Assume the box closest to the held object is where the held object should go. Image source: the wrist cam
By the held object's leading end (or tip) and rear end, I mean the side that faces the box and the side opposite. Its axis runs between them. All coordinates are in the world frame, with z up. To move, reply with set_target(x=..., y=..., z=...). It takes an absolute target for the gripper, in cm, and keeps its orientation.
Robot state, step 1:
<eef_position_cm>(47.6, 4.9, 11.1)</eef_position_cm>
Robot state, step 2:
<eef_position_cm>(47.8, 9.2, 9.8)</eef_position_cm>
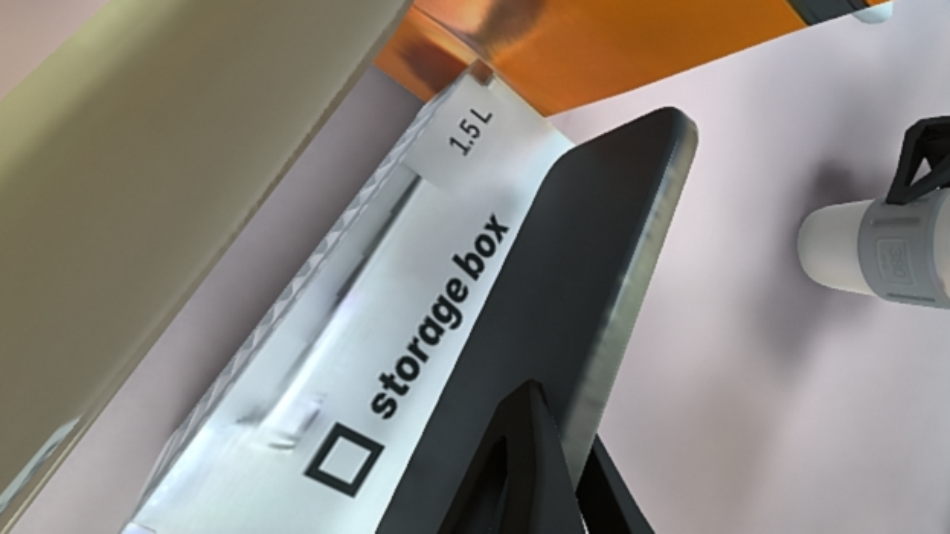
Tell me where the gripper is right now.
(47.8, 9.2, 9.8)
